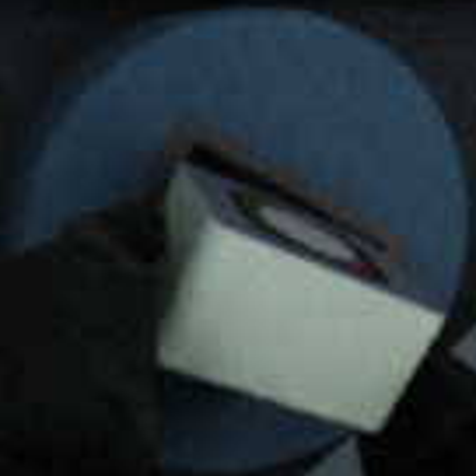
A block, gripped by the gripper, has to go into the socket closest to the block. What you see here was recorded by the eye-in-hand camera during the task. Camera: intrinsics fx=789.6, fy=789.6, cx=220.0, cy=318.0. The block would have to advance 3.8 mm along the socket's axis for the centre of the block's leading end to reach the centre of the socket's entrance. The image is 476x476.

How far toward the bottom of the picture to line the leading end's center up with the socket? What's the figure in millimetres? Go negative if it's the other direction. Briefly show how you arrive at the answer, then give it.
Leading end at x=252, y=254, socket at x=262, y=263
Gap along the axis ≈ 3.8 mm
Pushed straight in, it lands at x=245, y=249
Its miss has a component of 15.2 px toward the top of the picture
Scale that way ≈ 5.37 px/mm
Offset = 15.2 / 5.37 = 2.8 mm
=> 2.8
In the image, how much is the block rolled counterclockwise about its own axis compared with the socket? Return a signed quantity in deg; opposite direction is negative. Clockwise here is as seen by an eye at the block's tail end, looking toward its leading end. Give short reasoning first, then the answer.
Across its leading end, its midline runs from x=227, y=307 to x=278, y=199
Matched to the socket, that would run from x=222, y=305 to x=284, y=202
So it's rolled about 5° counterclockwise
=> 5
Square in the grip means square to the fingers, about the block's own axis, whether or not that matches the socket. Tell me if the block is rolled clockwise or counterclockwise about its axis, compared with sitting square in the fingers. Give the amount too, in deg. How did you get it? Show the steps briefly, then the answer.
Across its leading end, its midline runs from x=227, y=307 to x=278, y=199
Square in the fingers, that would run from x=223, y=305 to x=282, y=201
So it's rolled about 4° counterclockwise
=> 4° counterclockwise
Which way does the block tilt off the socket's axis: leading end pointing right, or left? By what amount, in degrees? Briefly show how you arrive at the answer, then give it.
Leading end at x=252, y=254
30 mm back along its center line: x=292, y=324
If it were straight, that would be at x=324, y=310
The difference has a component of 30.2 px left
At about 6.62 px/mm, that's 30.2 / 6.62 = 4.6 mm
Its tail end leans asin(4.6 / 30) = 9° that way, so its leading end points right
=> 9° right
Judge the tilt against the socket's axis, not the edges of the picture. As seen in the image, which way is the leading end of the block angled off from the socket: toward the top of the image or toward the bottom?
top
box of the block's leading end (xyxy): [133, 158, 368, 339]
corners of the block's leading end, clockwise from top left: x=182, y=158, x=368, y=237, x=314, y=339, x=133, y=272
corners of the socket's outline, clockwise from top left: x=196, y=139, x=388, y=244, x=317, y=368, x=123, y=282
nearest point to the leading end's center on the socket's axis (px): x=269, y=268
